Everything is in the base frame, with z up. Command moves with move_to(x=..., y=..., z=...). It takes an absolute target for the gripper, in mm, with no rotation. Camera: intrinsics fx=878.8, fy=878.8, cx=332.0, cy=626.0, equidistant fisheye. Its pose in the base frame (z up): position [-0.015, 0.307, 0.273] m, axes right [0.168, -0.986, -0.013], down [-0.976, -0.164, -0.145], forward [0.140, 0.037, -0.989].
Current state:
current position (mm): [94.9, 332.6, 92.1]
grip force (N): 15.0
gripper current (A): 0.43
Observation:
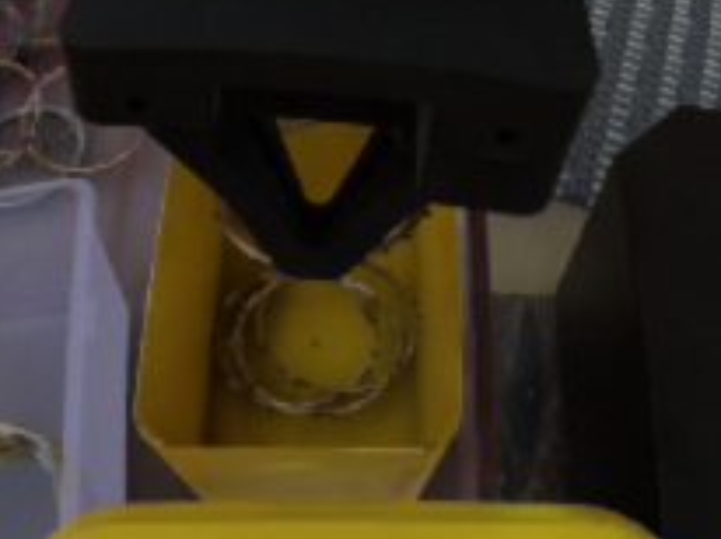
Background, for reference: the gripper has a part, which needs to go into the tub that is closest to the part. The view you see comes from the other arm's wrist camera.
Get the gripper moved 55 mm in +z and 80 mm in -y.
move_to(x=94.9, y=252.6, z=147.1)
